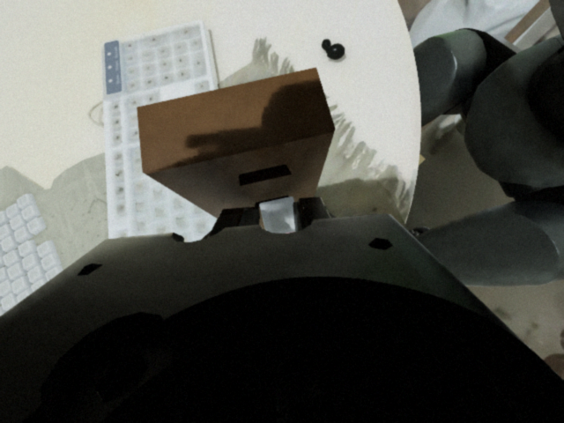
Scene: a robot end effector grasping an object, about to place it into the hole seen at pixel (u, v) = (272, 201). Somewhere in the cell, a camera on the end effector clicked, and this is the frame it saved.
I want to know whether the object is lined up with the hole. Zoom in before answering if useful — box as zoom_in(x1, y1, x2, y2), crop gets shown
zoom_in(230, 150, 330, 250)
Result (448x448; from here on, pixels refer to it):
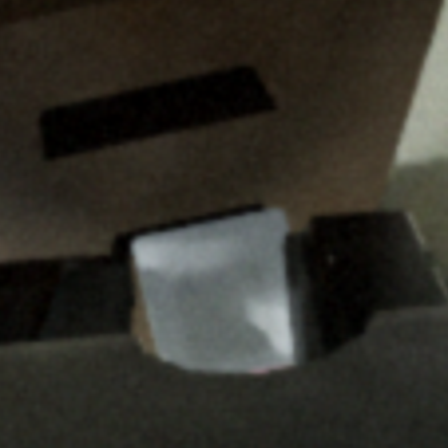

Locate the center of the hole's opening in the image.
(191, 231)

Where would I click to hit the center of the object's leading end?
(207, 227)

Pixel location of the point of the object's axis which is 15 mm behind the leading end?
(238, 366)

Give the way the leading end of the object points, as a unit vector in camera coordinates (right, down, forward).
[-0.21, -0.95, -0.21]

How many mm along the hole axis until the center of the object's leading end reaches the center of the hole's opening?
3.8 mm

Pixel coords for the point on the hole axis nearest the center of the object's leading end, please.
(198, 262)

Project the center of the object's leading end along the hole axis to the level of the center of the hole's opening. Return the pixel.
(199, 192)

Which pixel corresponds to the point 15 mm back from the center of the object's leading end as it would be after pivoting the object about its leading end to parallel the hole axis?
(239, 371)

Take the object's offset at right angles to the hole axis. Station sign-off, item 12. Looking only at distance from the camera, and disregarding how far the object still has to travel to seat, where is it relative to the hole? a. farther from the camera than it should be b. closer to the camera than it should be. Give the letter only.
b

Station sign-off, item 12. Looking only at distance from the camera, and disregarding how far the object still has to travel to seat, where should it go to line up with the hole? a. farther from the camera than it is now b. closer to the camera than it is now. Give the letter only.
a

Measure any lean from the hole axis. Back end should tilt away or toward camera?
toward

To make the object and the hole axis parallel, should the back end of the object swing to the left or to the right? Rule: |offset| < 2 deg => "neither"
neither
